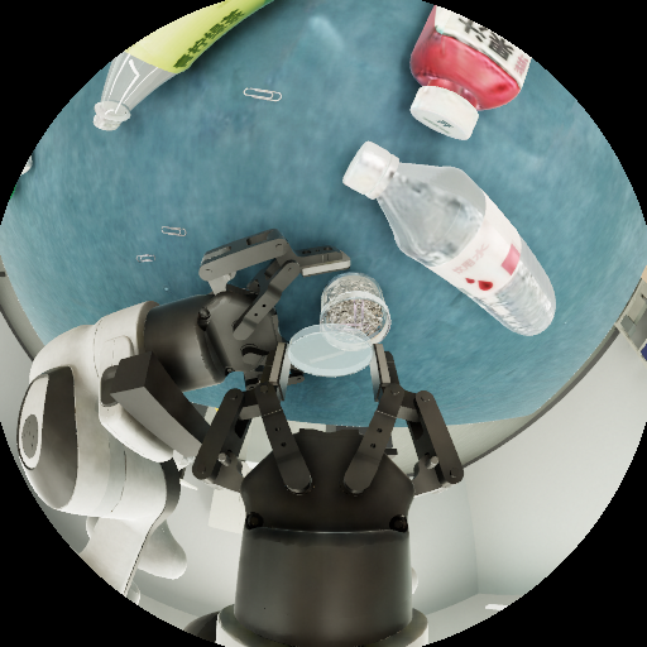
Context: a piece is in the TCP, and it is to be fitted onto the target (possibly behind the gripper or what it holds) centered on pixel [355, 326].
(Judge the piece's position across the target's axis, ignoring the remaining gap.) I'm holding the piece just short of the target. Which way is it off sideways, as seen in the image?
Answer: Left.
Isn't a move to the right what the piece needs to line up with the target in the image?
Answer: Yes
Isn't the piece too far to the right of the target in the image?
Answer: No
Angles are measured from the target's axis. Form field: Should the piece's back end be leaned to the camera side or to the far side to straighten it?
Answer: The back end should be leaned 10° to the camera side.
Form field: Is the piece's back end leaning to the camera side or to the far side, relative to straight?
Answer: The back end leans 10° to the far side.
